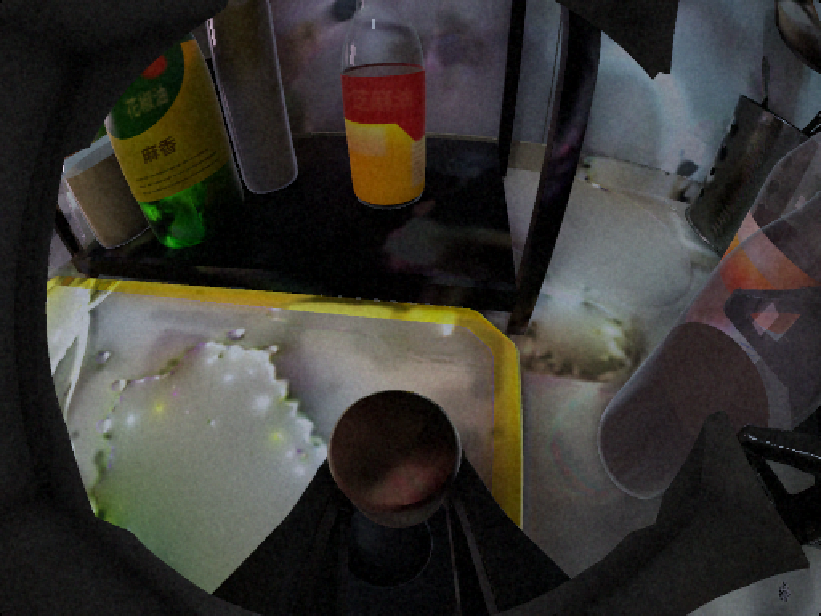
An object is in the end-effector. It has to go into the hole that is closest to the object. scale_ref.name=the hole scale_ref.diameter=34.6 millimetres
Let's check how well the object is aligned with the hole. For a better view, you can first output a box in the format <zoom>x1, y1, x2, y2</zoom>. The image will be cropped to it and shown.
<zoom>260, 316, 560, 616</zoom>
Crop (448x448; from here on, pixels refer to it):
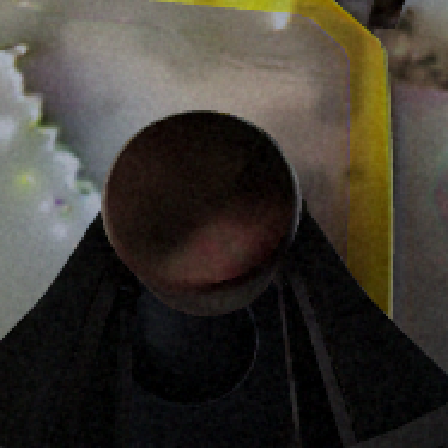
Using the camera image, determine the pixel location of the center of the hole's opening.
x=183, y=338
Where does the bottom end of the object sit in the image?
x=206, y=245
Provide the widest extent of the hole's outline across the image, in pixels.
149 px
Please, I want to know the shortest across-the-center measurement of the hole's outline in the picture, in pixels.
137 px
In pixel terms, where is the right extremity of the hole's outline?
x=258, y=338
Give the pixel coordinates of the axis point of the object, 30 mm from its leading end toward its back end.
x=201, y=209
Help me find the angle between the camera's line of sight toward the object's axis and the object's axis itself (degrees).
13 degrees
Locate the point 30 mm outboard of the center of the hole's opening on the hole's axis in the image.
x=168, y=330
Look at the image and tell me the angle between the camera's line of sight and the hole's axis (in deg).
6 degrees
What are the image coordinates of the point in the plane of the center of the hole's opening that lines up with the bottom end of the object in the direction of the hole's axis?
x=208, y=252
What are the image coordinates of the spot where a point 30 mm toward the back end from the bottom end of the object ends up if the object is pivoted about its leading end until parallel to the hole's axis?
x=199, y=209
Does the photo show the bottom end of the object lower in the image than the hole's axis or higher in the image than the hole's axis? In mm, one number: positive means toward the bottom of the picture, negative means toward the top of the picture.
-22
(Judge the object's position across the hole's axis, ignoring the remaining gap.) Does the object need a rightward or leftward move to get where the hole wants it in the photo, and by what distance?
Leftward, 6 mm
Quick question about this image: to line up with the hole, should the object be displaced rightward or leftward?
It should be displaced leftward.
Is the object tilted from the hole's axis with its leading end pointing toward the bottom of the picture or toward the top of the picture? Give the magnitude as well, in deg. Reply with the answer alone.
0 degrees
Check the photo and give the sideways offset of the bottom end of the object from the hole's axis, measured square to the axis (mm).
23 mm
